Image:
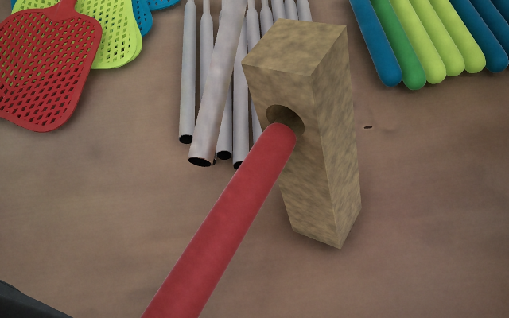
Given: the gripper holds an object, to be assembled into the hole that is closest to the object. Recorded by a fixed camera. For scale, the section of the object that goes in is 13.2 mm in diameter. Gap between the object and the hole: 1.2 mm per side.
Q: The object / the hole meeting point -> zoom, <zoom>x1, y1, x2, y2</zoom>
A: <zoom>200, 60, 370, 230</zoom>
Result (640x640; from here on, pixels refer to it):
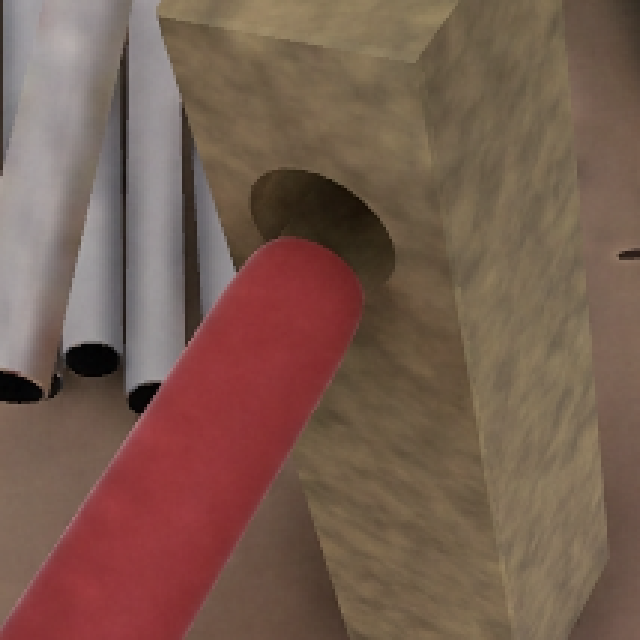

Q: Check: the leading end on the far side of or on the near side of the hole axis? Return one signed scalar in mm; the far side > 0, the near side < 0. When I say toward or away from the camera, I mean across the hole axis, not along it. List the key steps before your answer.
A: Leading end at (312,277), hole at (321,232)
Gap along the axis ≈ 1.2 mm
Pushed straight in, it lands at (318,268)
Its miss has a component of 31.0 px to the far side
Scale that way ≈ 5.9 px/mm
Offset = 31.0 / 5.9 = 5.3 mm
Answer: 5.3

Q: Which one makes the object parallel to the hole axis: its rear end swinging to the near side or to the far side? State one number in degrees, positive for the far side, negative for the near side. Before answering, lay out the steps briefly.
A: Leading end at (312,277)
30 mm back along its center line: (167,514)
If it were straight, that would be at (150,508)
The difference has a component of 3.8 px to the near side
At about 4.55 px/mm, that's 3.8 / 4.55 = 0.8 mm
Its rear end leans asin(0.8 / 30) = 2° that way, so its leading end points to the far side
Answer: 2

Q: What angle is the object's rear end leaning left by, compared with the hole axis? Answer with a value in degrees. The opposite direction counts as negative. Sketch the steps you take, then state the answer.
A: Leading end at (312,277)
30 mm back along its center line: (167,514)
If it were straight, that would be at (150,508)
The difference has a component of 16.9 px right
At about 11.3 px/mm, that's 16.9 / 11.3 = 1.5 mm
Its rear end leans asin(1.5 / 30) = 3° that way, so its leading end points left
Answer: -3

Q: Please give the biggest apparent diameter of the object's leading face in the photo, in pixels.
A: 123 px

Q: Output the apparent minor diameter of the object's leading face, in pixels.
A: 71 px

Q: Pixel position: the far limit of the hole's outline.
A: (295,270)

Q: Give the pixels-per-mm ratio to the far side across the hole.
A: 6.1

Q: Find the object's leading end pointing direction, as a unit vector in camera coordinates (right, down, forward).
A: [0.46, -0.73, 0.50]

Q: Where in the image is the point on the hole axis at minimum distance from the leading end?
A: (315,240)

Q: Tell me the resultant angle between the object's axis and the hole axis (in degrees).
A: 3°
